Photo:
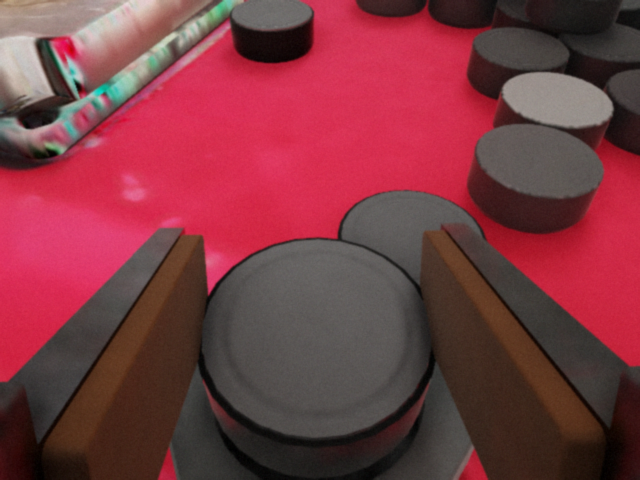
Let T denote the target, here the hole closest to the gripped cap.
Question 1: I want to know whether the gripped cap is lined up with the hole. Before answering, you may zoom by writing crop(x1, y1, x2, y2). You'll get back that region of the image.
crop(160, 110, 530, 480)
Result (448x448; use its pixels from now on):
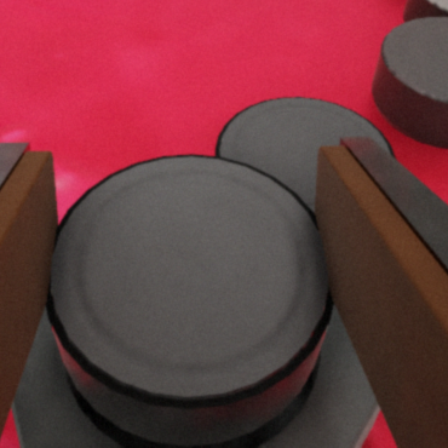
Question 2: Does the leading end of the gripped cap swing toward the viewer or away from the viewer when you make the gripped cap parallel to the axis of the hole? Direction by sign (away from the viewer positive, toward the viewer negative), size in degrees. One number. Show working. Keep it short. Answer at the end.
If it were straight, the gripped cap would be seen about 31° from end-on
It's seen about 28° from end-on
Its tail end leans 31 - 28 = 3° toward the viewer, so its leading end points away from the viewer
So: -3
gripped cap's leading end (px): (189, 316)
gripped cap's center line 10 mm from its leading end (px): (189, 277)
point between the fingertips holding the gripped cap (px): (186, 202)
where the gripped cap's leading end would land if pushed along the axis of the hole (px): (189, 329)
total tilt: 4°
